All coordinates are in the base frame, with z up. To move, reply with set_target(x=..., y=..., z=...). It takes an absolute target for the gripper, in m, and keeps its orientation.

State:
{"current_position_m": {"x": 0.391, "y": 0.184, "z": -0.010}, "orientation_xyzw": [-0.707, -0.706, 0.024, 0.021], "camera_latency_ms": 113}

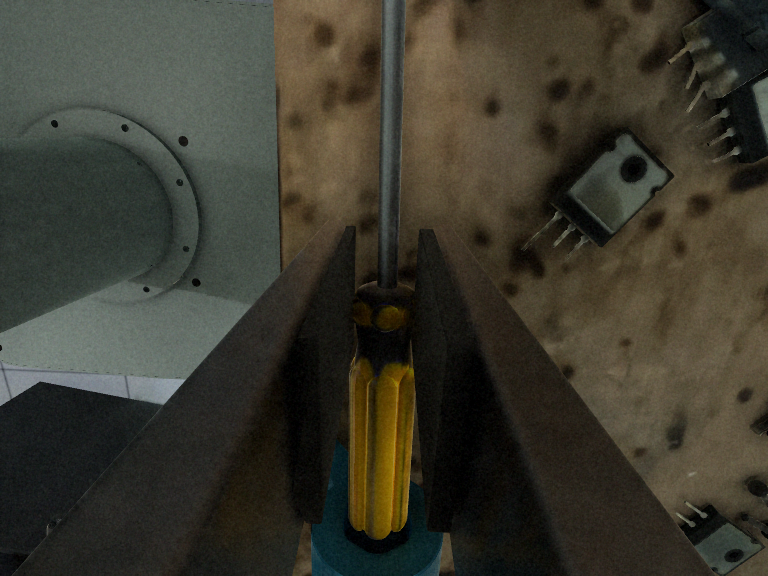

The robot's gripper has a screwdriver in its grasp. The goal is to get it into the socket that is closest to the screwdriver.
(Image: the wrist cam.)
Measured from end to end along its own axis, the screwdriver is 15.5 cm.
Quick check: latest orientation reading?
[-0.707, -0.706, 0.024, 0.021]
